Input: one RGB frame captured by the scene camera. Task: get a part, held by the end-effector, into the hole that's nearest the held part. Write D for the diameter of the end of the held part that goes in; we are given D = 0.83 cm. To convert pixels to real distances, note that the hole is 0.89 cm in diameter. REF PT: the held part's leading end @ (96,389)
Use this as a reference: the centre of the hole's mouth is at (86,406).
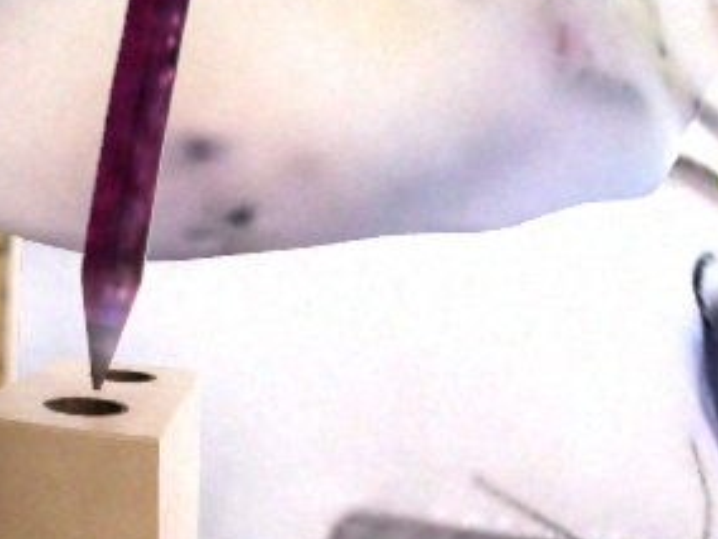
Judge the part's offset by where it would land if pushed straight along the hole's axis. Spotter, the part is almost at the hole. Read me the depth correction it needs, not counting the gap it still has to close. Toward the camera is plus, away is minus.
+5.5 mm
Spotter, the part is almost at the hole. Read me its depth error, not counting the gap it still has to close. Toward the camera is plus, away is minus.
-5.5 mm
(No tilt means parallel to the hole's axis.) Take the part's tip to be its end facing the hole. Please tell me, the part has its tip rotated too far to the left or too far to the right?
Too far to the left.
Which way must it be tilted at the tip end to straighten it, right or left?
right
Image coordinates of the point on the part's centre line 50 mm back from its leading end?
(156,14)
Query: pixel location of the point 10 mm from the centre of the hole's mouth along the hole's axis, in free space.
(88,326)
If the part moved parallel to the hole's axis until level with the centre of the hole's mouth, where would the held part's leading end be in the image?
(96,397)
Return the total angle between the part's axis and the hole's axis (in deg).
6°
